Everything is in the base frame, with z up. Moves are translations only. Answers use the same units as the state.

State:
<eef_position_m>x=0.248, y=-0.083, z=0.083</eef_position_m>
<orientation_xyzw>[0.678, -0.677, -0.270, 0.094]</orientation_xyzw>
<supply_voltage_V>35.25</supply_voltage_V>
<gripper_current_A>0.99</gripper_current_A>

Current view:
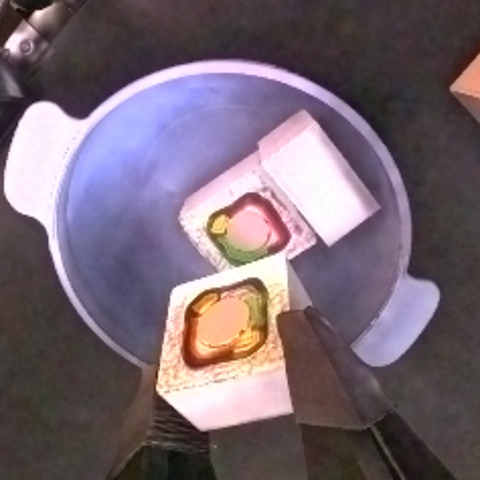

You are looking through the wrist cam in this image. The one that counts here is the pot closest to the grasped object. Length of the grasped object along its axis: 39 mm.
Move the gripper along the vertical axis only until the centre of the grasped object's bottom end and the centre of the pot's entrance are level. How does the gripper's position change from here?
x=0.000, y=0.000, z=-0.010
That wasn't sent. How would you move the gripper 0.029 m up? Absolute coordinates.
x=0.248, y=-0.083, z=0.112
